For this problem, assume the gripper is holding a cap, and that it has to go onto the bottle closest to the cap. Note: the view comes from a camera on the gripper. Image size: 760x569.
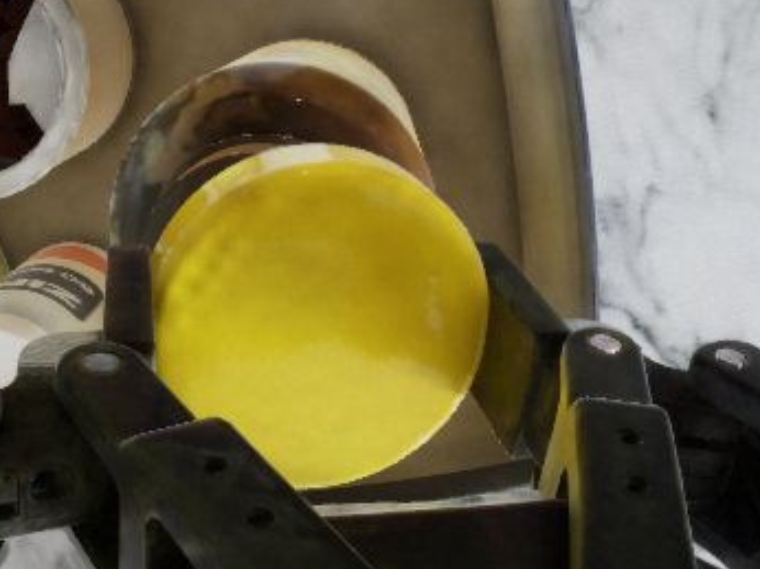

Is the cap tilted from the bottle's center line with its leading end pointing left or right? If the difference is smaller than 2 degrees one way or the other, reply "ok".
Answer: left
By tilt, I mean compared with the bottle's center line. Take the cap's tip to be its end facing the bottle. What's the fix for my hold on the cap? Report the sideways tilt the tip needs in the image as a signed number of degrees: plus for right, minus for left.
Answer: 14°
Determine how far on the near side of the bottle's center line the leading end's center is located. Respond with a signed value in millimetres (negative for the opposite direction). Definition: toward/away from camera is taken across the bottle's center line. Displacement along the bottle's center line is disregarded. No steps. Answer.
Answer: 8.2
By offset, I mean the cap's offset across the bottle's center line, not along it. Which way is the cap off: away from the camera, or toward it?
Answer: toward
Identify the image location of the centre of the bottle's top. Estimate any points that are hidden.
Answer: [255, 272]
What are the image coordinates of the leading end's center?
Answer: [306, 306]
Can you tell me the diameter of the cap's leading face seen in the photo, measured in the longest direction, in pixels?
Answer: 331 px
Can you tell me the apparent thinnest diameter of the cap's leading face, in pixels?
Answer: 296 px
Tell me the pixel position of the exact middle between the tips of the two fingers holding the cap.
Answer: [298, 285]
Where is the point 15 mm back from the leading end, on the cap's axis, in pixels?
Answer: [322, 340]
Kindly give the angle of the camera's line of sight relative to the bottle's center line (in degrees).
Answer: 18 degrees
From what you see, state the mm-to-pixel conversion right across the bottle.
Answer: 4.8
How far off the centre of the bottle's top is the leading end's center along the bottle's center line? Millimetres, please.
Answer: 34.7 mm
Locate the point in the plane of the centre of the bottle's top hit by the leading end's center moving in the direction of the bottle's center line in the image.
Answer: [318, 252]
